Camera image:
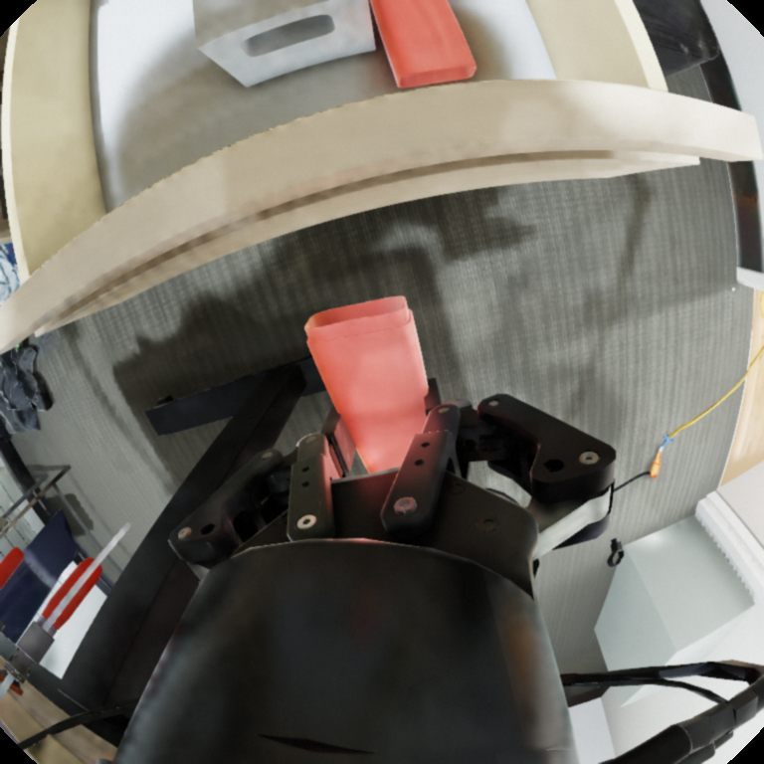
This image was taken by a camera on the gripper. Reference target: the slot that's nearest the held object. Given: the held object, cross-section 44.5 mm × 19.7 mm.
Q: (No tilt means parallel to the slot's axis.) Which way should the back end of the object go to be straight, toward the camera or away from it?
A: Toward the camera, by 11°.

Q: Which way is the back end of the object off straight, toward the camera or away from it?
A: Away from the camera, by 11°.

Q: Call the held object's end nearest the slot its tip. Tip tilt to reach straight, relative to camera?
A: 11° away from the camera.

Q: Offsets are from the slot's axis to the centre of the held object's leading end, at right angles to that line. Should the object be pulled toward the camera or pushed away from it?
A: pushed

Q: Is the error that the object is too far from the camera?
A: No

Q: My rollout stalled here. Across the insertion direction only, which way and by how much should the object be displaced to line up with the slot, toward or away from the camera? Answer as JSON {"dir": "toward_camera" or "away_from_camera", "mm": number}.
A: {"dir": "away_from_camera", "mm": 24.9}

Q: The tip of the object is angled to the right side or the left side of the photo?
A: It is angled to the left side.
